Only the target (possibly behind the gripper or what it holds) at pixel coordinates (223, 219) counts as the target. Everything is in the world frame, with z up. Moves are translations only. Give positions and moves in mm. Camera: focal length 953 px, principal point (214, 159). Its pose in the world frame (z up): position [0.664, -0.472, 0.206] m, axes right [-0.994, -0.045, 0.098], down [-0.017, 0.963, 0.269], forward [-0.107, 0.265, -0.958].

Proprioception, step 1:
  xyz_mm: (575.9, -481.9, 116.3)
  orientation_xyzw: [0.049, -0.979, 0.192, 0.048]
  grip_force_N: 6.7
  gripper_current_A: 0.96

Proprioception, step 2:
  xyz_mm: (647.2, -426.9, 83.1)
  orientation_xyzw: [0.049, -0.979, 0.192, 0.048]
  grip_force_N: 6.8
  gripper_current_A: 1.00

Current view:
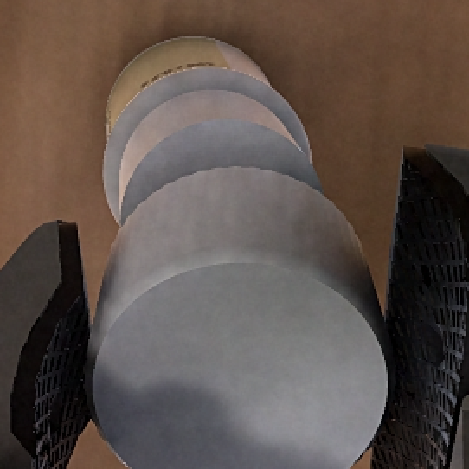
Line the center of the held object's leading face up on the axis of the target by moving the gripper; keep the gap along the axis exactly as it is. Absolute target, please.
(647.3, -430.9, 83.1)

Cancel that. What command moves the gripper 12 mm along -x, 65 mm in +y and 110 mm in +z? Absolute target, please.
(635.2, -361.9, 193.1)
